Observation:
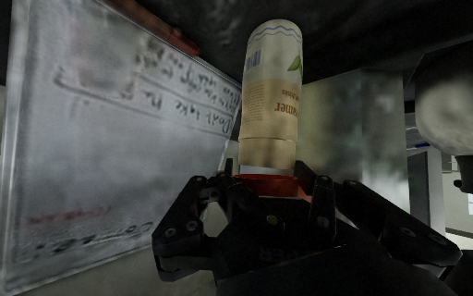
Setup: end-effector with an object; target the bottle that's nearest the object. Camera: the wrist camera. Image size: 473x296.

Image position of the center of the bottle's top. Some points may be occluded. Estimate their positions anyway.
(264, 166)
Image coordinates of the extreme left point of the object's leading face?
(232, 174)
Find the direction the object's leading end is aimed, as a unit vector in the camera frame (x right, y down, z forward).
[0.02, -0.99, 0.11]
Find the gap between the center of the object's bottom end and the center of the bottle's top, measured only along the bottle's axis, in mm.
10.6 mm
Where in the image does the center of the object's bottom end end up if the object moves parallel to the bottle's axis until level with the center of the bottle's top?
(264, 166)
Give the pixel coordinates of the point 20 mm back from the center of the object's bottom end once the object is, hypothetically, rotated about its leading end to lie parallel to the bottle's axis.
(262, 193)
